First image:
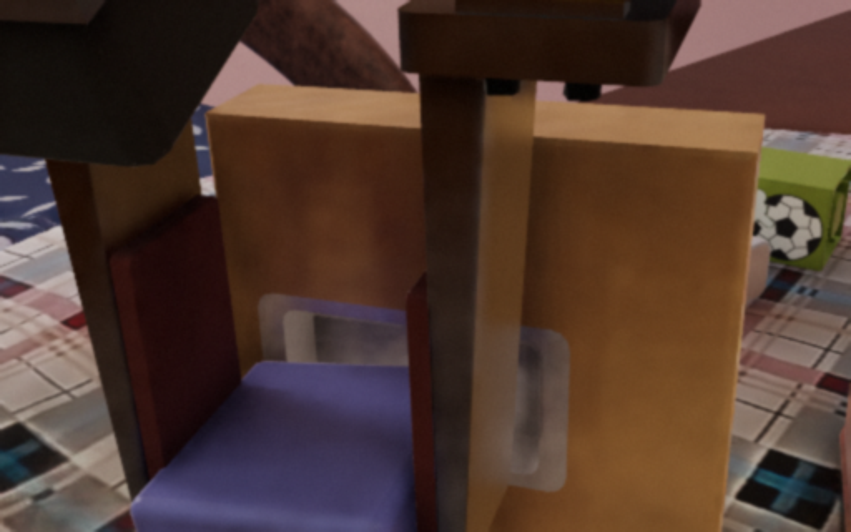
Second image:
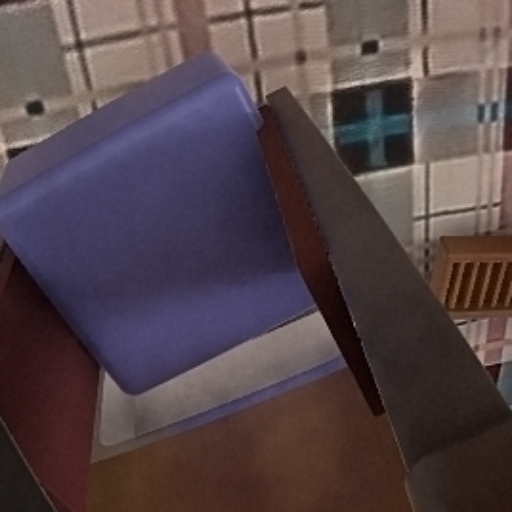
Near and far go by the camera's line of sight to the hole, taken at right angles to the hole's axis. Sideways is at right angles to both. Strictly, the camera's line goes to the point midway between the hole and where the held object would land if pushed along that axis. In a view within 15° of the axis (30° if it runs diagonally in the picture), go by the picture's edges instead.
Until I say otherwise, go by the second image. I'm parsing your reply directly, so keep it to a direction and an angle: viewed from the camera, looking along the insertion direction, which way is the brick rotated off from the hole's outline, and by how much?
counterclockwise 7°
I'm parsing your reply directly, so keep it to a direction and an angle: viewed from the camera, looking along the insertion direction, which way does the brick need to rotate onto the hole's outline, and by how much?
clockwise 7°
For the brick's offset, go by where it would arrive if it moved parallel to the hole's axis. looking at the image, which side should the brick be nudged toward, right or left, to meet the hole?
left
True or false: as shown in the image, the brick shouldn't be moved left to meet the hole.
False
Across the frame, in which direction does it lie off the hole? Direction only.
right
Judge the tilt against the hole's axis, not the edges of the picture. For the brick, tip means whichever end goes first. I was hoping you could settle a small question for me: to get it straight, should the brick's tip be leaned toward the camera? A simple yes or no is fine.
No
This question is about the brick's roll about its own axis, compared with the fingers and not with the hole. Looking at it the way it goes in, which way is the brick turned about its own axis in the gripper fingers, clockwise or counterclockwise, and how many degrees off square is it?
8° counterclockwise
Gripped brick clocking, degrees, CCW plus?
+8°
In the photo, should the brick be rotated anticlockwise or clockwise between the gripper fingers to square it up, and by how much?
It should be rotated 8° clockwise between the fingers.
